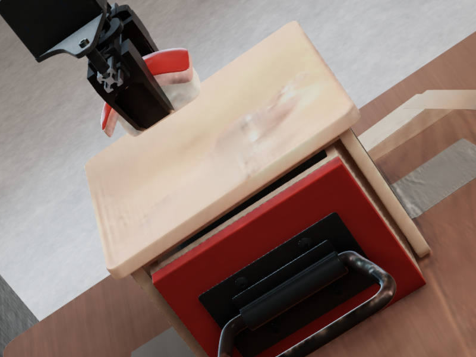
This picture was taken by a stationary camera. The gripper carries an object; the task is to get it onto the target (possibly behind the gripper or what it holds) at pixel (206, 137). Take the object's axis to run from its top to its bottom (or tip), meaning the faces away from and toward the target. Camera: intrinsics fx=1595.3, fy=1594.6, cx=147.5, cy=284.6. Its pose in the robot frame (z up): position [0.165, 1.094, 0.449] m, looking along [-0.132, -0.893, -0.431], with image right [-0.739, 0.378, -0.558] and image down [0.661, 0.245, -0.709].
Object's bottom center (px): x=166, y=109
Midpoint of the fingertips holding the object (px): x=156, y=99
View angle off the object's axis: 71 deg
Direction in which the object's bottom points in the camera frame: [0.58, 0.71, 0.40]
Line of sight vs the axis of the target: 67 deg
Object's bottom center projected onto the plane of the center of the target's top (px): x=193, y=145
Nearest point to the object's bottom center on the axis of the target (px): x=180, y=101
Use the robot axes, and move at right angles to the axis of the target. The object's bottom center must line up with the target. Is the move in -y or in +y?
+y
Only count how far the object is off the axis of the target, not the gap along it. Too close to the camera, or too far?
Too far.
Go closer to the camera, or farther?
Closer.
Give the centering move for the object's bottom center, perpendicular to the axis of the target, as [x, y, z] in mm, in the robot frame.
[-8.0, 4.4, 0.0]
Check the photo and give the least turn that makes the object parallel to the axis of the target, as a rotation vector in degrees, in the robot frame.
[-2, -1, 0]
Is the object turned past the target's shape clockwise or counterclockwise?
clockwise
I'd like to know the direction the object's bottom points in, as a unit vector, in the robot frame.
[-0.01, 0.03, -1.00]
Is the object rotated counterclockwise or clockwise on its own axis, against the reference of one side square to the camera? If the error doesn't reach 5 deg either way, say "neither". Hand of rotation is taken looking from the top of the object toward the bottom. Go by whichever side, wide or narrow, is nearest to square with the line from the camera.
Clockwise
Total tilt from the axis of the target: 2 deg
